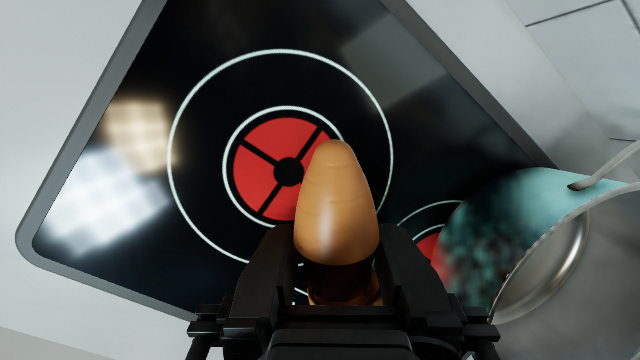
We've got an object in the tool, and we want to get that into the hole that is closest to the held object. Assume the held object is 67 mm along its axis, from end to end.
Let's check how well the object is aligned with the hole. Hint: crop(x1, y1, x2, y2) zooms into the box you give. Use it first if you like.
crop(220, 80, 500, 360)
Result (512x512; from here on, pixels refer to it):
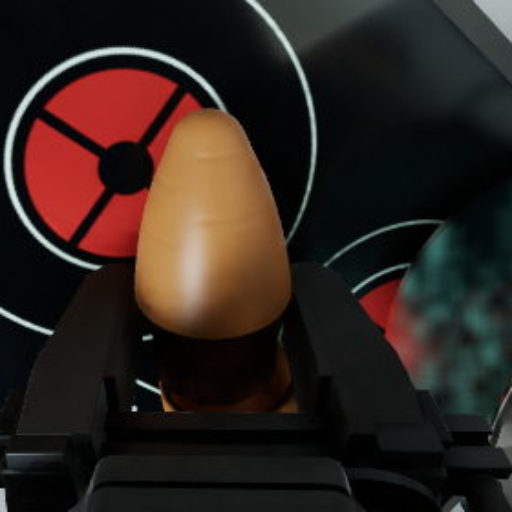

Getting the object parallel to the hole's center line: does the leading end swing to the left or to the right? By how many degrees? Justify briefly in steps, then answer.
Leading end at (215, 357)
50 mm back along its center line: (210, 182)
If it were straight, that would be at (183, 180)
The difference has a component of 25.1 px to the right
At about 4.4 px/mm, that's 25.1 / 4.4 = 5.7 mm
Its back end leans asin(5.7 / 50) = 7° that way, so its leading end points to the left
So: right, 7 degrees

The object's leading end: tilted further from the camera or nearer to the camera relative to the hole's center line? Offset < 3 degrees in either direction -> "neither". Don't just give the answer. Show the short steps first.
Leading end at (215, 357)
50 mm back along its center line: (210, 182)
If it were straight, that would be at (183, 180)
The difference has a component of 5.2 px nearer to the camera
At about 1.35 px/mm, that's 5.2 / 1.35 = 3.9 mm
Its back end leans asin(3.9 / 50) = 4° that way, so its leading end points further from the camera
So: further

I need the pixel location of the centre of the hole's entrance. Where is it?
(227, 370)

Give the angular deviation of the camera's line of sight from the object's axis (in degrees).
47 degrees

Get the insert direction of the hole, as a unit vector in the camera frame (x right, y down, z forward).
[0.17, 0.94, 0.30]

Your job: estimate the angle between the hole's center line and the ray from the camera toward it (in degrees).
50 degrees

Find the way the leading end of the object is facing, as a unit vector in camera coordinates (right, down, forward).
[0.05, 0.93, 0.38]

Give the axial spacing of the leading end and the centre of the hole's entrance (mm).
4.7 mm

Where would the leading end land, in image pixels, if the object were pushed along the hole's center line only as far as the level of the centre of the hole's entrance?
(217, 372)

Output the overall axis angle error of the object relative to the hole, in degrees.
8 degrees
